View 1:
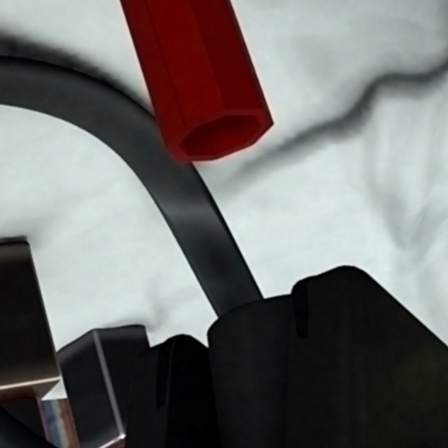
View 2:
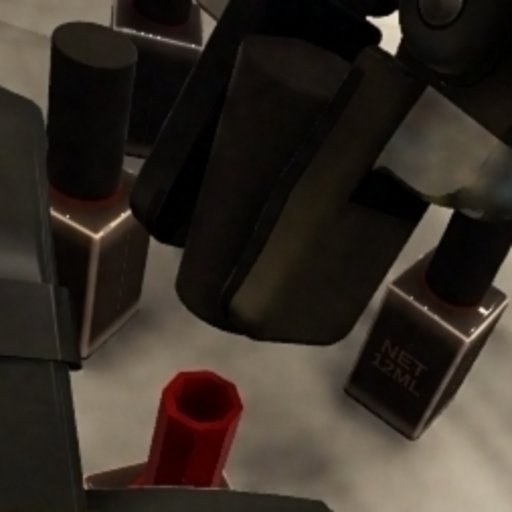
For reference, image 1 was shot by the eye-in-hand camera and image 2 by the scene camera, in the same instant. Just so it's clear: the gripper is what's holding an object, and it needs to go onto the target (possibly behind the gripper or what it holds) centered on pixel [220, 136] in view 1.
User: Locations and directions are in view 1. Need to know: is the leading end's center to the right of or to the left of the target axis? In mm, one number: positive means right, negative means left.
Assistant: 0.4
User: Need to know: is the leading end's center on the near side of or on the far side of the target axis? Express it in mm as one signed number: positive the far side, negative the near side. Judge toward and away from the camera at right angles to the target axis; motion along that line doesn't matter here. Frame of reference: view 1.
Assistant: -0.6
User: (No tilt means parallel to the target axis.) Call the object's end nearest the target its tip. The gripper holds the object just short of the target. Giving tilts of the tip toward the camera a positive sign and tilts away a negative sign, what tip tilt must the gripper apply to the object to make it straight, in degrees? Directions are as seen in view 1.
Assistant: +5°
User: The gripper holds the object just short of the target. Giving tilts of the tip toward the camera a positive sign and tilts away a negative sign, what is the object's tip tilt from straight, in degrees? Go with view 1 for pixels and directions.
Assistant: -5°
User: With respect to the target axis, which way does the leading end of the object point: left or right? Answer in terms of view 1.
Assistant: right
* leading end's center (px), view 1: x=286, y=322
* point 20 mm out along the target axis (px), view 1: x=275, y=300
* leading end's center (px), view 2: x=234, y=299
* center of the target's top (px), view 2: x=203, y=399
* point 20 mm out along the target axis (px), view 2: x=226, y=310
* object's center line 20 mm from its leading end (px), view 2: x=275, y=175
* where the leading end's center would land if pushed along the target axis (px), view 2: x=207, y=401
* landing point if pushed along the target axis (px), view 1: x=223, y=133
